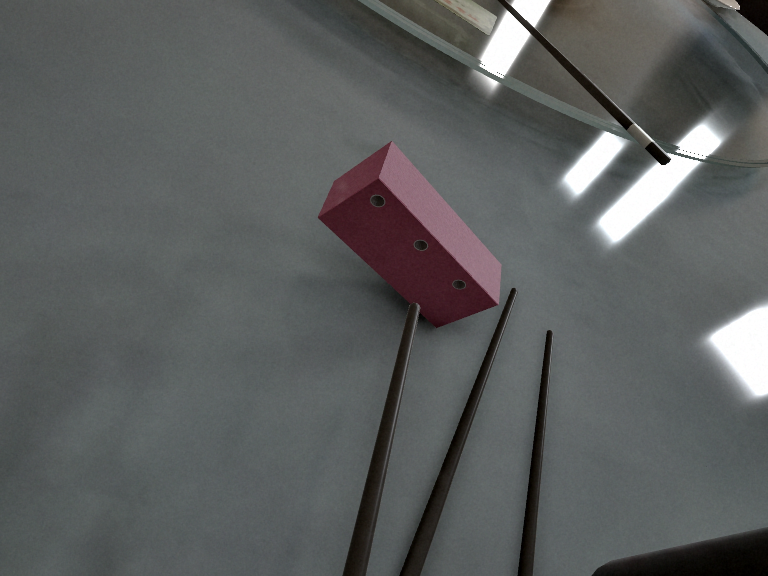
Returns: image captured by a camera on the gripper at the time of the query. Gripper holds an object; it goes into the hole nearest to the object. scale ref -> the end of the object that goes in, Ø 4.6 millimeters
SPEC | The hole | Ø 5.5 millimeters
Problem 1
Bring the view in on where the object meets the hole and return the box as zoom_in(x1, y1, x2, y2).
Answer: zoom_in(320, 200, 520, 400)
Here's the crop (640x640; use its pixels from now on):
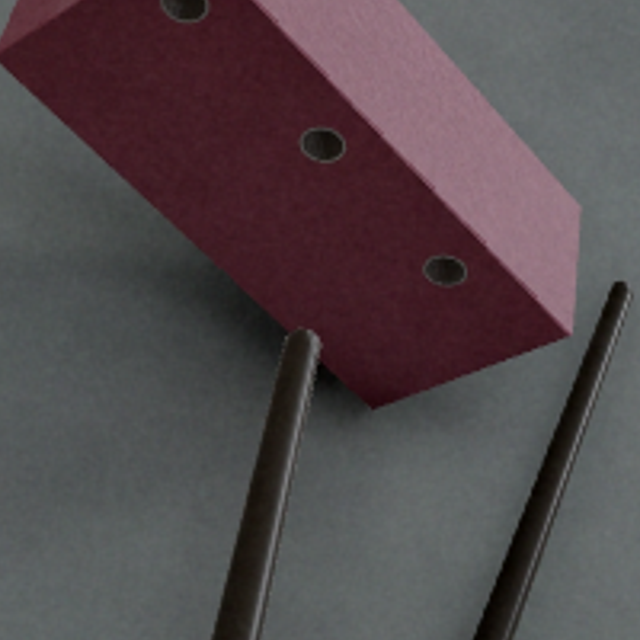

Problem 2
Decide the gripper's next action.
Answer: Tilt the object's back end 4.2 degrees further from the camera, pivoting on its leading end. Shift the object 3.0 mm to the left. Then guide it straight in.
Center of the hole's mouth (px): x=322, y=144
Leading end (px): x=304, y=337
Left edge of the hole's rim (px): x=302, y=140
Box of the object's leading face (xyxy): [286, 324, 321, 349]
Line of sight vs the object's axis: 45.4 degrees
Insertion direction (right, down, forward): [0.20, -0.72, 0.66]
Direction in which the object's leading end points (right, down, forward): [0.20, -0.67, 0.71]
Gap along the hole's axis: 34.5 mm
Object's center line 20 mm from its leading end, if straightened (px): x=276, y=466
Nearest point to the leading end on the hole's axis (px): x=280, y=331
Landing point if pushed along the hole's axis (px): x=344, y=149
